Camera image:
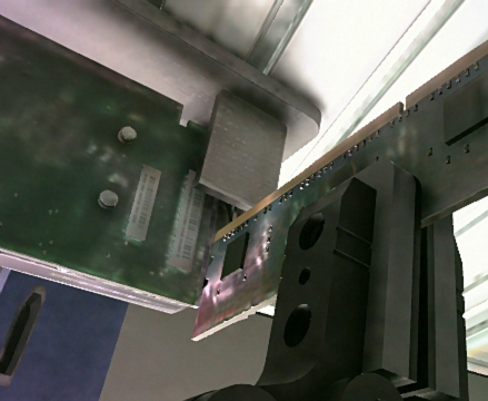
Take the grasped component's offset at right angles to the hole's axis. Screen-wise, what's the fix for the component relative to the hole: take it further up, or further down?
Take it further up on the screen.
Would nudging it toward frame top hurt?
No
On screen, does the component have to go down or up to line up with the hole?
Up
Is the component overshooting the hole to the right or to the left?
right
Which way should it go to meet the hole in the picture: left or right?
Left
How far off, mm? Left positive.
-13.8 mm
